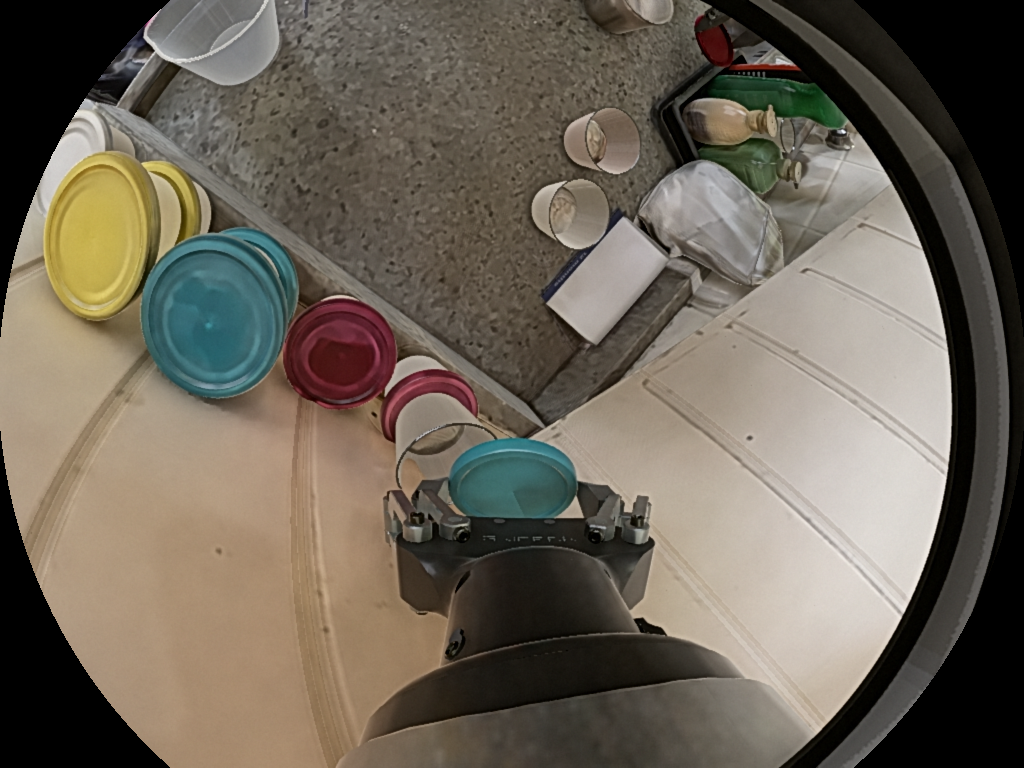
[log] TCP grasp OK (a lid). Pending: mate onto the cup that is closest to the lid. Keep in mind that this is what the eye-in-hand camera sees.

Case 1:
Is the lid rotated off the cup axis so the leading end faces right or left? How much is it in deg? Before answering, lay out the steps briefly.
Leading end at [512, 483]
10 mm back along its center line: [513, 496]
If it were straight, that would be at [519, 494]
The difference has a component of 6.5 px left
At about 1.62 px/mm, that's 6.5 / 1.62 = 4.0 mm
Its rear end leans asin(4.0 / 10) = 24° that way, so its leading end points right
Answer: 24° right
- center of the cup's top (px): [451, 469]
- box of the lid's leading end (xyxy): [448, 438, 576, 518]
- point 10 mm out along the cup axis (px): [455, 479]
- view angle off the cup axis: 47°
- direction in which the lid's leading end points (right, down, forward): [-0.02, -0.57, 0.82]
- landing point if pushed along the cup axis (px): [492, 451]
